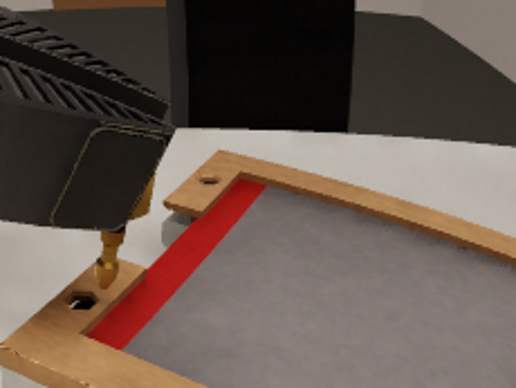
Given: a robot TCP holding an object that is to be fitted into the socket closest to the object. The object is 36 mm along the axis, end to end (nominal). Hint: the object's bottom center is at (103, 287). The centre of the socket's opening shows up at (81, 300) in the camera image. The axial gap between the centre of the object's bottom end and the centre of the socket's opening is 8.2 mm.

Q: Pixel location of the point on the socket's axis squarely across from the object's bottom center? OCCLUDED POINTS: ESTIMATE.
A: (81, 274)

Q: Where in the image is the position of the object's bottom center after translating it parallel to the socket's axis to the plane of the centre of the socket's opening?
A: (103, 313)

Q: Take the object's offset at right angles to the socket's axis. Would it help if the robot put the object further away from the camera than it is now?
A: Yes

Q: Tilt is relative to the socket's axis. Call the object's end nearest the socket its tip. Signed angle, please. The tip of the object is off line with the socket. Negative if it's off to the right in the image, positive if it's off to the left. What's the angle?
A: 9°

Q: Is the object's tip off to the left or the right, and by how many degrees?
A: The left, 9°
